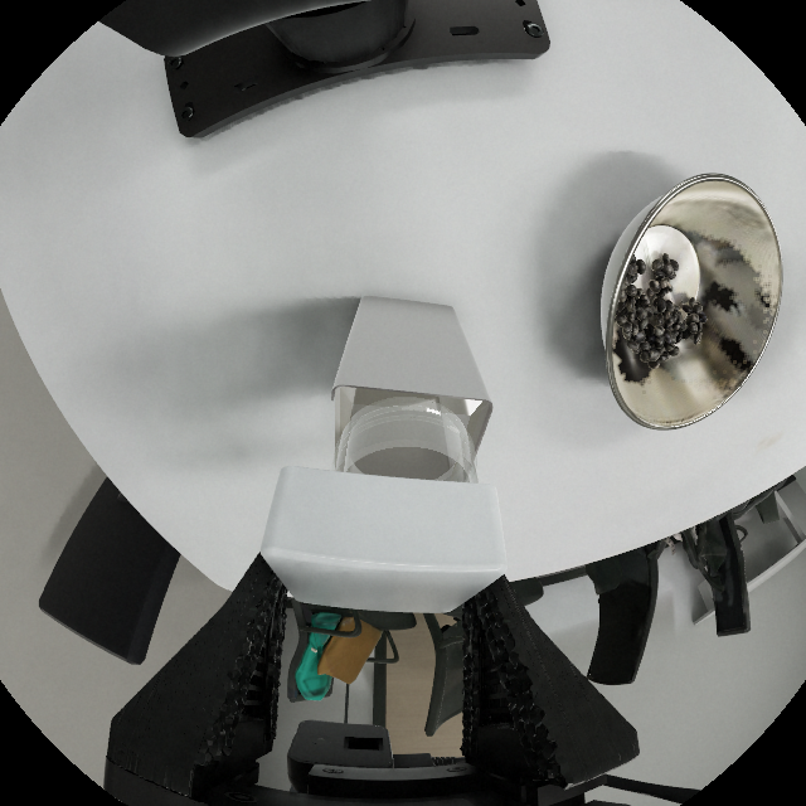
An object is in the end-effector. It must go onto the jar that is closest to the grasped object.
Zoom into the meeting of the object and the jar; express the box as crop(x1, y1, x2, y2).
crop(280, 320, 620, 660)
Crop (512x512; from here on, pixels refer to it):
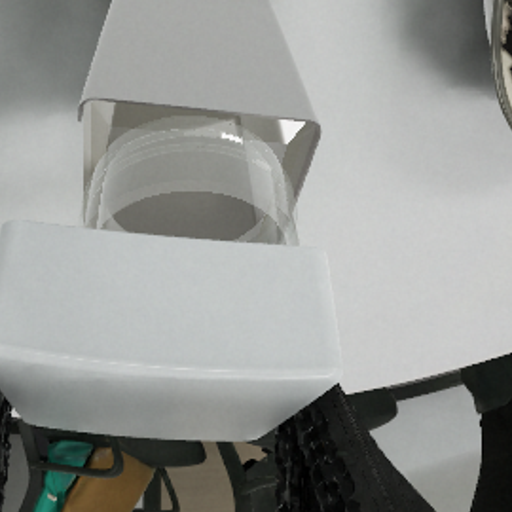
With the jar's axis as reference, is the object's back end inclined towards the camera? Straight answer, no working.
No
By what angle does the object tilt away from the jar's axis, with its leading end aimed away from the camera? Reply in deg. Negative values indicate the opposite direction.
-9.3
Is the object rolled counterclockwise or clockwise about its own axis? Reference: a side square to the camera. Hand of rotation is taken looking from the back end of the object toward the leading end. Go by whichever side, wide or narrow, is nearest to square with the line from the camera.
Clockwise
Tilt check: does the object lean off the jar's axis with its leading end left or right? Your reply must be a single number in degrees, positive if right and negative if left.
1.4
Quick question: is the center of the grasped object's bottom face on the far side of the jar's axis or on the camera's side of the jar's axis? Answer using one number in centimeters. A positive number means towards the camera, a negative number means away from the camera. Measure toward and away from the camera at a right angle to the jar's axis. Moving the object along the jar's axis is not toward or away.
0.06
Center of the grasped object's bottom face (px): (154, 307)
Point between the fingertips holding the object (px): (151, 343)
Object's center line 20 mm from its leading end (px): (149, 394)
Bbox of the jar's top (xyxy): [79, 181, 297, 319]
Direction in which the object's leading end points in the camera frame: [0.02, -0.71, 0.71]
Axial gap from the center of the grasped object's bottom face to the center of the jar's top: 1.35 cm
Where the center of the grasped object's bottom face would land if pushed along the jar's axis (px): (156, 259)
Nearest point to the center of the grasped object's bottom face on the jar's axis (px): (190, 308)
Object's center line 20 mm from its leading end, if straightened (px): (151, 389)
